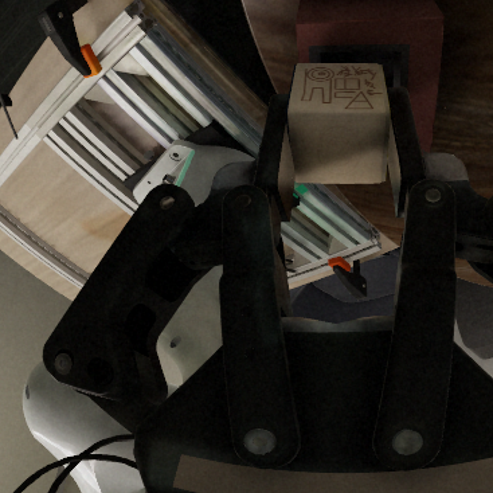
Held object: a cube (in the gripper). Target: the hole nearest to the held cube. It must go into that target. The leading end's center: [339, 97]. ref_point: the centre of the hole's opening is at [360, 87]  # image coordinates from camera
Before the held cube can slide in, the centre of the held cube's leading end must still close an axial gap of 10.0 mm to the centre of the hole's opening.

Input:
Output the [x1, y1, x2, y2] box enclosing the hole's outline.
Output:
[317, 49, 401, 120]

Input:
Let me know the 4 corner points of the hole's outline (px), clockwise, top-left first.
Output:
[317, 53], [401, 49], [398, 117], [322, 120]

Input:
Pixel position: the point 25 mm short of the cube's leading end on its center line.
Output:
[339, 139]

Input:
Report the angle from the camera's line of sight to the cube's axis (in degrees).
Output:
33°

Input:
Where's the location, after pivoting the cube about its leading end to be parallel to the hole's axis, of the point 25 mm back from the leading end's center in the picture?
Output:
[340, 140]

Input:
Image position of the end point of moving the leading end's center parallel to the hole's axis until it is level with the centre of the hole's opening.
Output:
[338, 83]

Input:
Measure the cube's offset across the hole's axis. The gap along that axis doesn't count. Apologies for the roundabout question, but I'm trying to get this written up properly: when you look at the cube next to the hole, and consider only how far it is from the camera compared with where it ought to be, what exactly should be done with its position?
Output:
Move it farther from the camera

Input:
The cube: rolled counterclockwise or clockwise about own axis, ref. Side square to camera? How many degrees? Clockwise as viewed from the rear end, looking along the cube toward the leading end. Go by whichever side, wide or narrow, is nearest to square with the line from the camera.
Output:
Counterclockwise, 1°

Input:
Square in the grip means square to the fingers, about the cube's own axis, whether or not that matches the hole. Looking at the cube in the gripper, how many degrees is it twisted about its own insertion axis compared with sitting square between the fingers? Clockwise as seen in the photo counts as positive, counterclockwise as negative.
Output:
2°

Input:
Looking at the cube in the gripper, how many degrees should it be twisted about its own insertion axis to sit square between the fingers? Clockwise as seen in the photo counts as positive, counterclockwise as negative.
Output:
-2°
